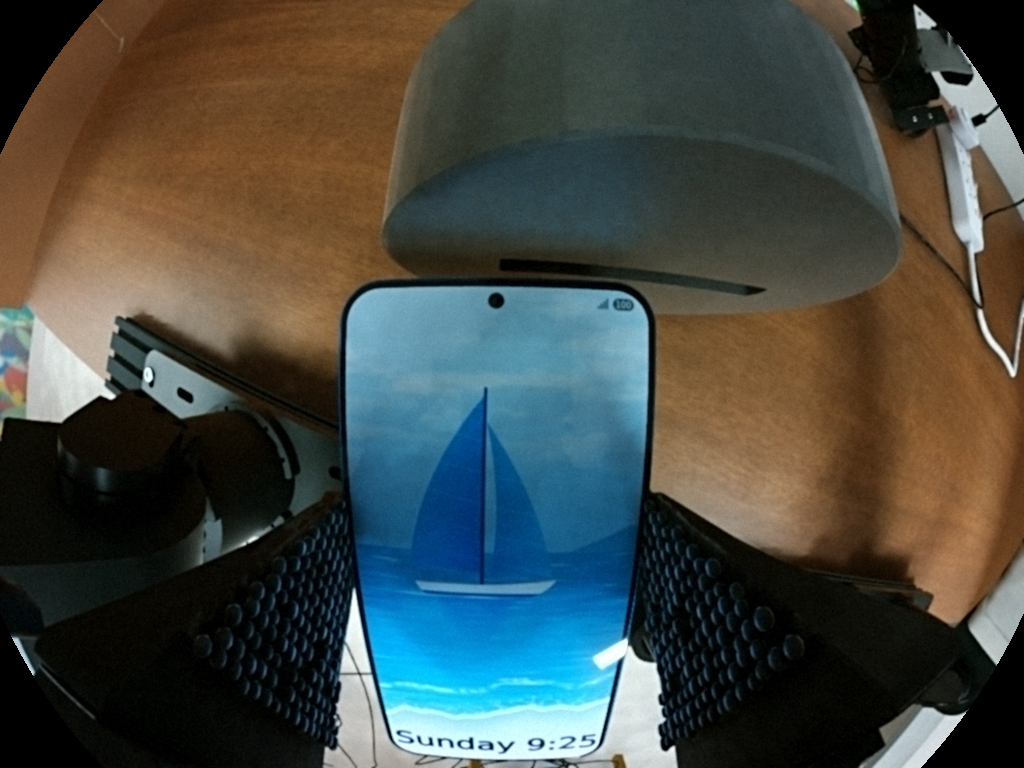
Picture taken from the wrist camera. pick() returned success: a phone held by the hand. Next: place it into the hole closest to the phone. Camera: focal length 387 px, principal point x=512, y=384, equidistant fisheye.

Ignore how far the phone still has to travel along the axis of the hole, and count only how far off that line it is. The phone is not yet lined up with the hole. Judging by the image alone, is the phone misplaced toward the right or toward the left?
Toward the left

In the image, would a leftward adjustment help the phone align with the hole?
No

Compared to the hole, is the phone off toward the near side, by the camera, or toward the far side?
Toward the near side, 18.7 mm.

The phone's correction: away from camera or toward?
Away from the camera.

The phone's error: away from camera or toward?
Toward the camera.
